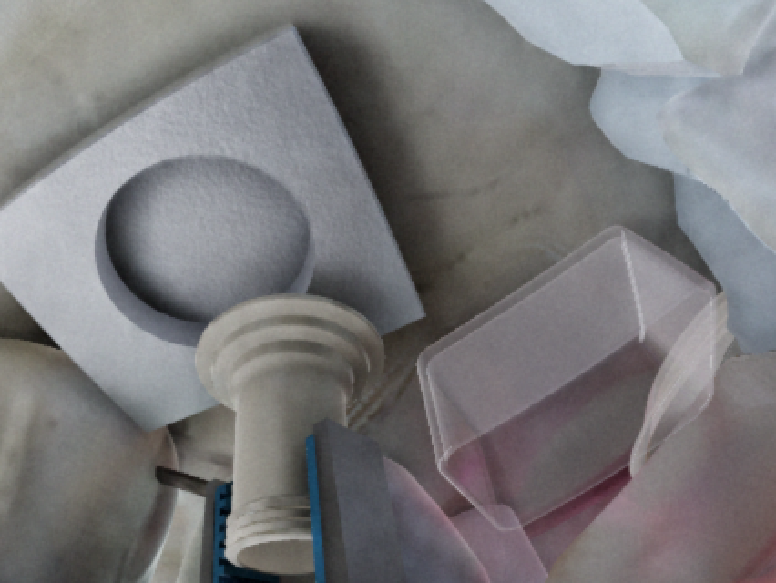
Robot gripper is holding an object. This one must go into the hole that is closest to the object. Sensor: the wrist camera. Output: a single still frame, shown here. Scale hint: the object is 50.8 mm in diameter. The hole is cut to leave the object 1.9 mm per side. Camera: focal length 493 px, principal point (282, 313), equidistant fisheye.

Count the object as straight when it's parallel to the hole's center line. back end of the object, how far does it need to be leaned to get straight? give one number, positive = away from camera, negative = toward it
-7°
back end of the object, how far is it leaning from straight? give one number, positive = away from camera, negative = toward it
+7°
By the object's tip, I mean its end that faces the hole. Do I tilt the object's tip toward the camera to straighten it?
No.
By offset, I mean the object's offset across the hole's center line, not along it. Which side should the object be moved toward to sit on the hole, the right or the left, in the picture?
left
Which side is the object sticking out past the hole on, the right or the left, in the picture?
right
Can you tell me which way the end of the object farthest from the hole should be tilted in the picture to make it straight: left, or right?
Right
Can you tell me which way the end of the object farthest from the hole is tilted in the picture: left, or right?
Left
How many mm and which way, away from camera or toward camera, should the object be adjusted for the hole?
29.0 mm toward the camera.
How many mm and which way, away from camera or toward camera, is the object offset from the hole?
29.0 mm away from the camera.
